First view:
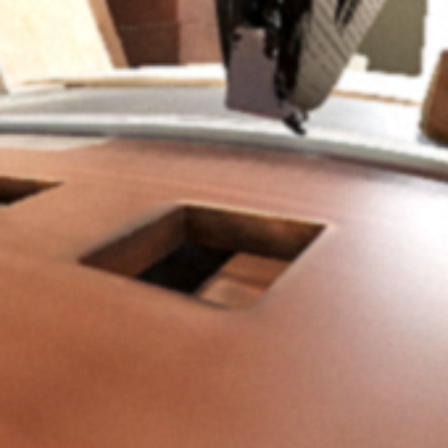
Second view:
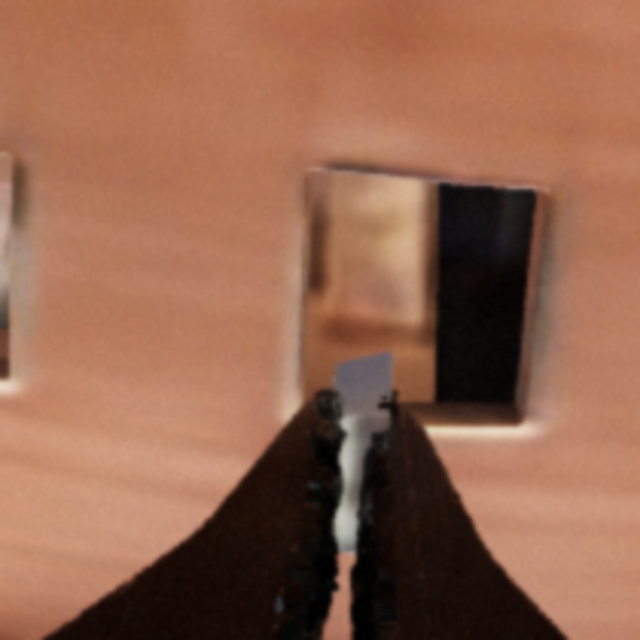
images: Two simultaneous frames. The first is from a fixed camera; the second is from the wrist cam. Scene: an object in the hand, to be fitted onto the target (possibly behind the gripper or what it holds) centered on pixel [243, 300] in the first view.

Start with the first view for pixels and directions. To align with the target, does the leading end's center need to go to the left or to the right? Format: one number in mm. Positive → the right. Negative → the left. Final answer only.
-3

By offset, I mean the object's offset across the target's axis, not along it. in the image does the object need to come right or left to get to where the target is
left

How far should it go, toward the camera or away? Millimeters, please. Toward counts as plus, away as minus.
+7 mm

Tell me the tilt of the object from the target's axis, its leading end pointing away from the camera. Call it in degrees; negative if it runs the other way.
-10.4

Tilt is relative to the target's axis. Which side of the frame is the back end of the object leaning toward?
Right

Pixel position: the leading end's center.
(268, 117)

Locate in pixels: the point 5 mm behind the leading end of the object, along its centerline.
(272, 86)

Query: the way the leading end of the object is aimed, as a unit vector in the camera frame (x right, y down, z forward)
[-0.13, 0.94, 0.32]

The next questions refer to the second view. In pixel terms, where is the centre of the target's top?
(370, 285)

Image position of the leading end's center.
(359, 418)

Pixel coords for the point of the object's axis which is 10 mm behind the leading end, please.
(353, 472)

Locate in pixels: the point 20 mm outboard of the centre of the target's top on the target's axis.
(366, 327)

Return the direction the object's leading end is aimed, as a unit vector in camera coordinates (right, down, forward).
[0.05, -0.28, 0.96]

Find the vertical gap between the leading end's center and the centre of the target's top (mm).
30 mm

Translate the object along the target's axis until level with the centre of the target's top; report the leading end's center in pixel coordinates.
(366, 336)

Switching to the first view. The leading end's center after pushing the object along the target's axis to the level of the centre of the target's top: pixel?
(262, 282)
